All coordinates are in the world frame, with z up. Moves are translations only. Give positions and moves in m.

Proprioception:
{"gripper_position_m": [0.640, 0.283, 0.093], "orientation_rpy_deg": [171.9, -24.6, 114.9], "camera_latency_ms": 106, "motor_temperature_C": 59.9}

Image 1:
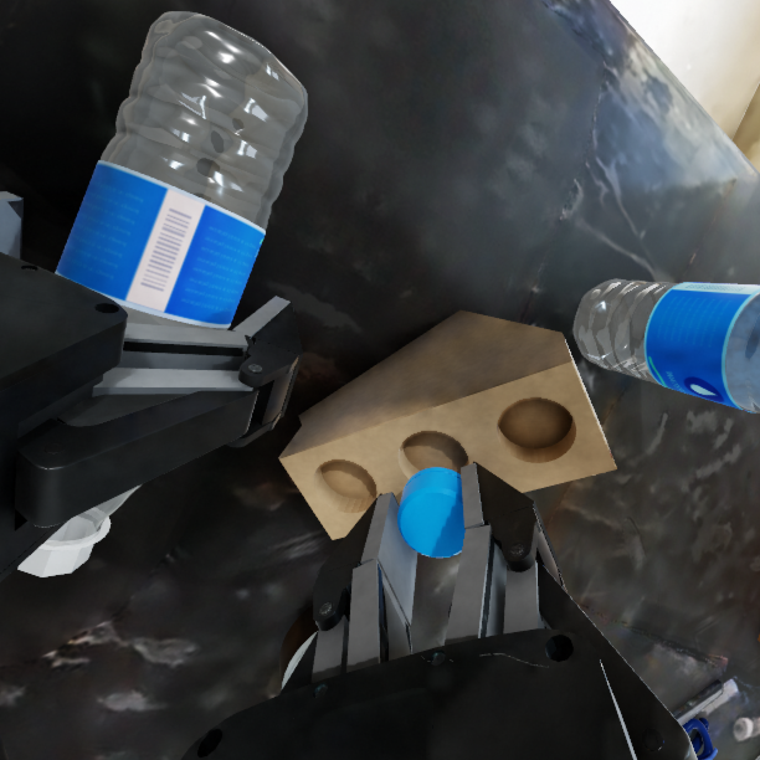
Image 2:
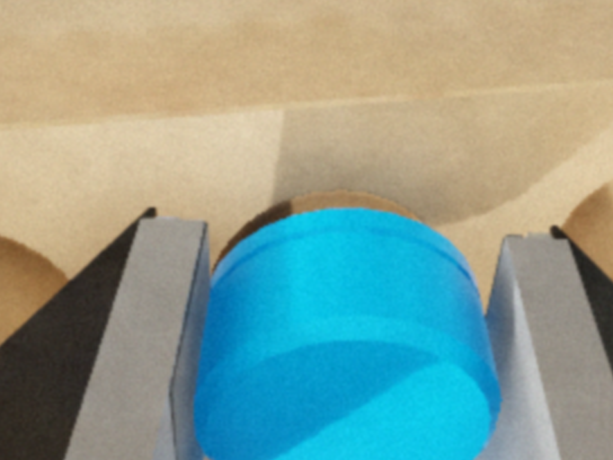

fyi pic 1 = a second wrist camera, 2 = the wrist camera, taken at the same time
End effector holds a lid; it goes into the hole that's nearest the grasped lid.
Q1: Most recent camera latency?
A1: 106 ms
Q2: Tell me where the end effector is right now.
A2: [0.640, 0.283, 0.093]
